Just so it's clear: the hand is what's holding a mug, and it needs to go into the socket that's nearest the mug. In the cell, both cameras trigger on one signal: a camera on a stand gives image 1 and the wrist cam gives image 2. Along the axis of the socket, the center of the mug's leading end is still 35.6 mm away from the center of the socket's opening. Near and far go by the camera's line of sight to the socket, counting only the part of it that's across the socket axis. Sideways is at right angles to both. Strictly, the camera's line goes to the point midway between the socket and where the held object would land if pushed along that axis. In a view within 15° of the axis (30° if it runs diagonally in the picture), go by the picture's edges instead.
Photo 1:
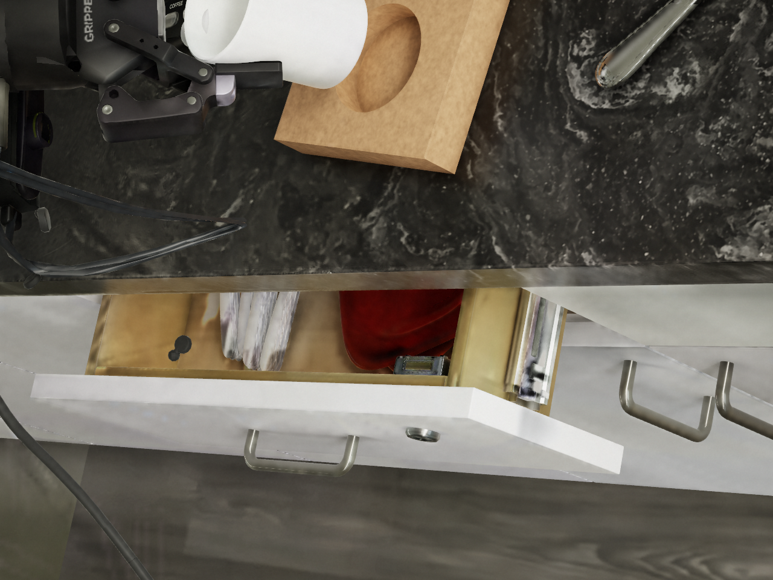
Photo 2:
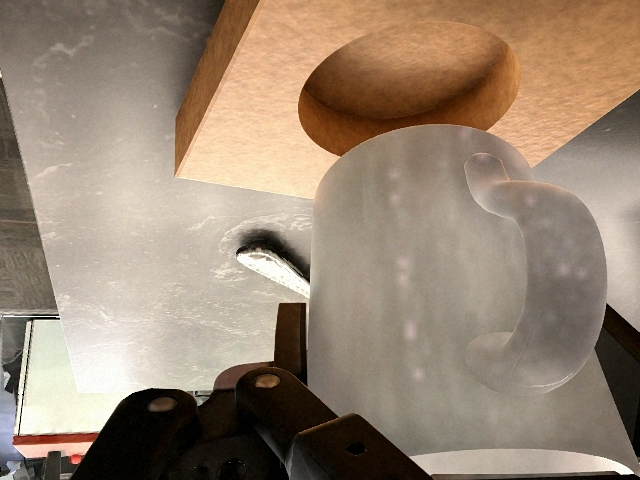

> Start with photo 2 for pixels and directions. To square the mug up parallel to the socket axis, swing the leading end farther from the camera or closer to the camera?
closer
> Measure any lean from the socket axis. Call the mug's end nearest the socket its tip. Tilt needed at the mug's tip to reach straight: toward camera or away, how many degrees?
Toward, 10.9°
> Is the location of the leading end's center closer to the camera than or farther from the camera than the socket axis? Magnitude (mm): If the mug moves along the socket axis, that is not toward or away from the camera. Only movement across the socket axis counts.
0.6 mm closer
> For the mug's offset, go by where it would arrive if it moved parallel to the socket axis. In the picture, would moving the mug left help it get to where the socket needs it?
No
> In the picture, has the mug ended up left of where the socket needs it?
Yes
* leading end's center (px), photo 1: [336, 37]
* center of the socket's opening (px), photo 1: [376, 57]
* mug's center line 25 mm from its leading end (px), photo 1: [302, 26]
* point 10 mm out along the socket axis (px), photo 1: [365, 51]
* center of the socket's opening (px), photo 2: [407, 103]
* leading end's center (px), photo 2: [421, 199]
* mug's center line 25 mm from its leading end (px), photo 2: [431, 270]
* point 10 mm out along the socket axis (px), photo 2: [412, 128]
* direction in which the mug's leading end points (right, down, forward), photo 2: [-0.02, -0.81, 0.59]
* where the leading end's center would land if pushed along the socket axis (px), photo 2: [404, 102]
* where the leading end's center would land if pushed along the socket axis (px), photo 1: [376, 59]
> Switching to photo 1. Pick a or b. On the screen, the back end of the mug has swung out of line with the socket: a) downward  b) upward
a
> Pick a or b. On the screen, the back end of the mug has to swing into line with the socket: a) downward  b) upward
b
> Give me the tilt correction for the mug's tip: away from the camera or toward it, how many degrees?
Away from the camera, 5.2°
